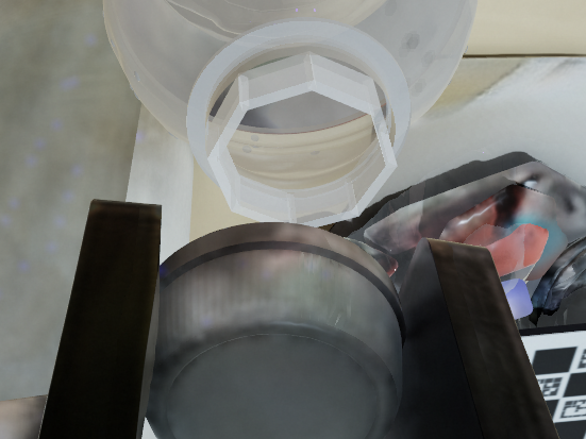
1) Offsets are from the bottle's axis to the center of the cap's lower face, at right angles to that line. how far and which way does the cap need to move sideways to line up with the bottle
5.8 mm right
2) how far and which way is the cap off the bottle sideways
5.8 mm left
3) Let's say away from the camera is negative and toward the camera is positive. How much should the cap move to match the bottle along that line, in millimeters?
+4.0 mm
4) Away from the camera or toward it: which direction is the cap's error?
Away from the camera.
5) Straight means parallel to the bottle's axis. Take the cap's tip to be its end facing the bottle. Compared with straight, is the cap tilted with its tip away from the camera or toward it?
It's tilted with its tip away from the camera.
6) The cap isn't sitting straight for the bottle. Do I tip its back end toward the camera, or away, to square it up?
Away
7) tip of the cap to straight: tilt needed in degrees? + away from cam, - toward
-4.2°
